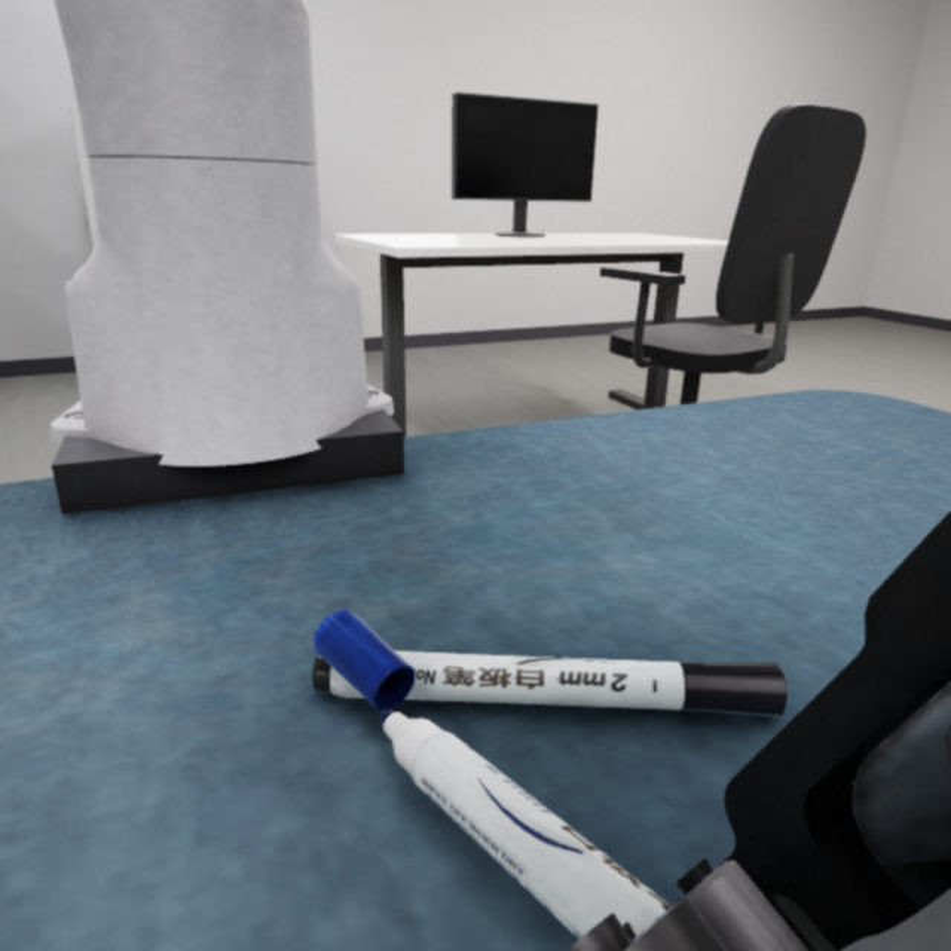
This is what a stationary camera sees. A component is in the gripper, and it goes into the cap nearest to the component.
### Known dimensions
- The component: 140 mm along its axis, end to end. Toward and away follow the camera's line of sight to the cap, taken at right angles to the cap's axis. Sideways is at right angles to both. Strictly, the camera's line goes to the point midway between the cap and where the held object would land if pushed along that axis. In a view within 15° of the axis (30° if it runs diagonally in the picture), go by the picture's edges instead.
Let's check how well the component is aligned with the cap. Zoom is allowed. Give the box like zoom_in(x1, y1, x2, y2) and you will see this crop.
zoom_in(310, 640, 480, 810)
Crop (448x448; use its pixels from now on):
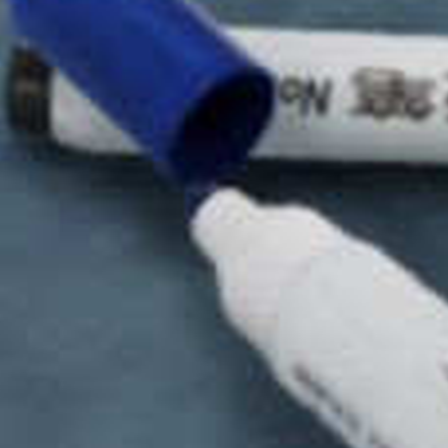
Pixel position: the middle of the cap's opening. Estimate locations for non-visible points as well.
(223, 126)
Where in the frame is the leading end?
(191, 194)
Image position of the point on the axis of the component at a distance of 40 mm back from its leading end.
(418, 390)
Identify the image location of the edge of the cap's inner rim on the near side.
(198, 101)
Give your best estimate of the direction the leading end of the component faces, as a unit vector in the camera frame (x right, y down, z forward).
[-0.60, -0.17, 0.78]
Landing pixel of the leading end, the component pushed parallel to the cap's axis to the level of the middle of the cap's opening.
(177, 181)
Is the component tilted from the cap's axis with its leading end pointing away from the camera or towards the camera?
away
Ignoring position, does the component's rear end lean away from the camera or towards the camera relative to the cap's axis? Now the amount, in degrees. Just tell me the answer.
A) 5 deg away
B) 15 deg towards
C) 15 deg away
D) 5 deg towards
B
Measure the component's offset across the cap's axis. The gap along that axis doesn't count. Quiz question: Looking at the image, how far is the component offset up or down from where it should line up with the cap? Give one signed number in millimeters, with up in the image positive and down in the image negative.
-7.2 mm
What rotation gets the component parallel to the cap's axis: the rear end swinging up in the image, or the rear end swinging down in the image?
down
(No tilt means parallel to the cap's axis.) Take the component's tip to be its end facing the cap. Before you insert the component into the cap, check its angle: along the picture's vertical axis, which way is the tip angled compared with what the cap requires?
Down
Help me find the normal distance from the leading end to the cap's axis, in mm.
7.2 mm
